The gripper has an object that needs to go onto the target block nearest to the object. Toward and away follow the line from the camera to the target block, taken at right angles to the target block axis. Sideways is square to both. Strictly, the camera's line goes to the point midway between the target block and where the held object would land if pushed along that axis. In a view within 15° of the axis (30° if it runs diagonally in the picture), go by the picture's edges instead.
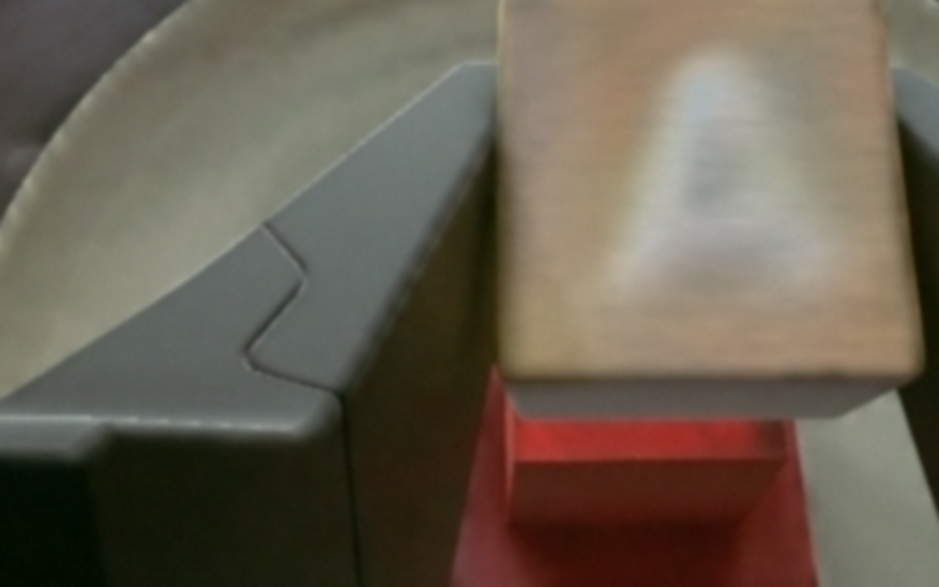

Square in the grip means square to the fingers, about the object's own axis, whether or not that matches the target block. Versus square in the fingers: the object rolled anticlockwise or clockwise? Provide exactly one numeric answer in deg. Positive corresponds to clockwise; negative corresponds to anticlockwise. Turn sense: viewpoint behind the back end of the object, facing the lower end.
-1

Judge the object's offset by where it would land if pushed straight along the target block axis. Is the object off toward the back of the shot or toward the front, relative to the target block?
Toward the front

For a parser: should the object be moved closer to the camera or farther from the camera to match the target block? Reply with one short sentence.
It should be moved farther from the camera.

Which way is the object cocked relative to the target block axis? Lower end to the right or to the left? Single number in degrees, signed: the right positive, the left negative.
0

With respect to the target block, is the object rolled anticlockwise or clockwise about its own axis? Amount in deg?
clockwise, 1°

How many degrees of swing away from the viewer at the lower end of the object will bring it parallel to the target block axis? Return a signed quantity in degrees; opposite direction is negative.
-13

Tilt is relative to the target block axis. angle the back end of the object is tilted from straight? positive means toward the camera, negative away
+13°
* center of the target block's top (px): (642, 324)
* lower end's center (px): (672, 254)
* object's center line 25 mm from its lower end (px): (695, 181)
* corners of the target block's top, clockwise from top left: (509, 204), (755, 205), (791, 459), (512, 462)
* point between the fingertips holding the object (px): (656, 122)
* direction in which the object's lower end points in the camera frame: [0.02, 0.42, 0.91]
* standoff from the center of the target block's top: 30.8 mm
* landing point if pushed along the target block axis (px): (633, 369)
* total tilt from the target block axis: 13°
